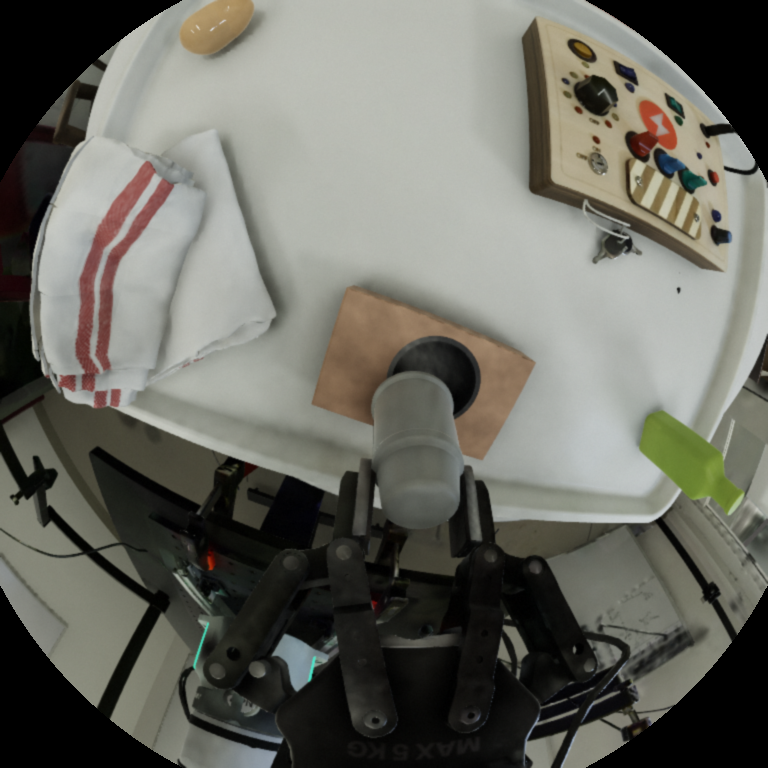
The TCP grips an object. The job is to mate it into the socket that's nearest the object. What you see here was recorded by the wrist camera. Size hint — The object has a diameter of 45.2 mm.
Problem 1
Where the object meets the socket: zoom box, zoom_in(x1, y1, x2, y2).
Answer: zoom_in(240, 290, 530, 580)
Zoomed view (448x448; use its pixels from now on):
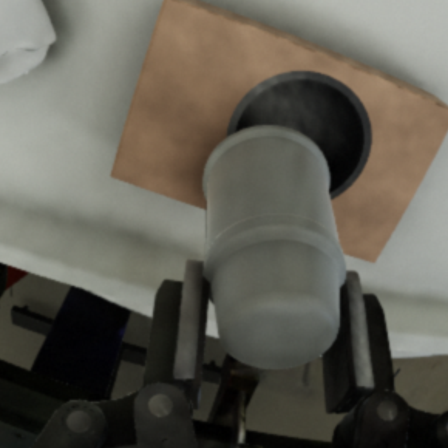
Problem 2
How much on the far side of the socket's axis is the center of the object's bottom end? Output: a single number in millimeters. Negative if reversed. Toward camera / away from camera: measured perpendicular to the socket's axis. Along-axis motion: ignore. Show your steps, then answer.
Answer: Leading end at x=266, y=180, socket at x=300, y=143
Gap along the axis ≈ 8.9 mm
Pushed straight in, it lands at x=265, y=170
Its miss has a component of 20.2 px farther from the camera
Scale that way ≈ 2.48 px/mm
Offset = 20.2 / 2.48 = 8.1 mm
=> 8.1
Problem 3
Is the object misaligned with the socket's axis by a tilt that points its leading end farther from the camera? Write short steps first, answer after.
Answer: Leading end at x=266, y=180
50 mm back along its center line: x=275, y=279
If it were straight, that would be at x=273, y=263
The difference has a component of 17.0 px farther from the camera
At about 2.97 px/mm, that's 17.0 / 2.97 = 5.7 mm
Its back end leans asin(5.7 / 50) = 7° that way, so its leading end points closer to the camera
=> no
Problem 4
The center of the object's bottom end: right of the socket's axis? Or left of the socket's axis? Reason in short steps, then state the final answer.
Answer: Leading end at x=266, y=180, socket at x=300, y=143
Gap along the axis ≈ 8.9 mm
Pushed straight in, it lands at x=265, y=170
Its miss has a component of 39.3 px left
Scale that way ≈ 2.69 px/mm
Offset = 39.3 / 2.69 = 14.6 mm
=> left
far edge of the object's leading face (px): x=276, y=229
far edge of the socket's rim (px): x=309, y=200
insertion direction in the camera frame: [0.05, -0.36, 0.93]
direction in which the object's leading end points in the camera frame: [0.03, -0.47, 0.88]
